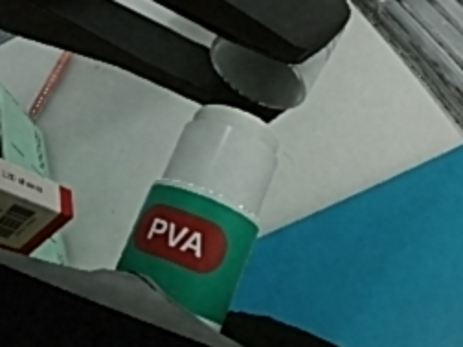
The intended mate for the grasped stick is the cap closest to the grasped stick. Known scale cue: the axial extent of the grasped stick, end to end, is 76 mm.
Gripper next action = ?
Swing the grasped stick's rear end 9° left and 3° towards the camera, pivoting on its leading end. Move the grasped stick 2.3 mm left and 1.9 mm towards the camera. Then guide it straight in.
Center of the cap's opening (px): (256, 74)
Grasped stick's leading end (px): (238, 126)
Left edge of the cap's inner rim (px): (214, 48)
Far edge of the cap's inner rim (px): (244, 94)
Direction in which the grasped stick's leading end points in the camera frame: [0.37, -0.90, 0.22]
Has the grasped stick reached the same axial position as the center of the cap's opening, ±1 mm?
No
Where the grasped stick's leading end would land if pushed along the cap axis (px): (264, 85)
